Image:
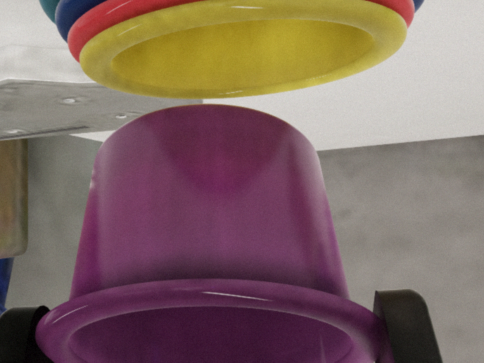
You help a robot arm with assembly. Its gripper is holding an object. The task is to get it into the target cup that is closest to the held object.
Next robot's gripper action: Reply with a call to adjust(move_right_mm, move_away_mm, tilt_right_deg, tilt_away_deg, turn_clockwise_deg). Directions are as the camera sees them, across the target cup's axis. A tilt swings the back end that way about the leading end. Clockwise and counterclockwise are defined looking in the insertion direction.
adjust(8.9, -9.7, 2, 28, 0)
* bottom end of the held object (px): x=205, y=165
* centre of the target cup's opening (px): x=239, y=67
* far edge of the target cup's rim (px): x=237, y=95
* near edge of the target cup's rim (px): x=242, y=23
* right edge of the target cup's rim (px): x=374, y=56
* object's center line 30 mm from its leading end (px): x=208, y=304
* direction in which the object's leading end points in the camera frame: [0.02, -0.76, 0.65]
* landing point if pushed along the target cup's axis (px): x=199, y=82
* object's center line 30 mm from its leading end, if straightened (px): x=216, y=311
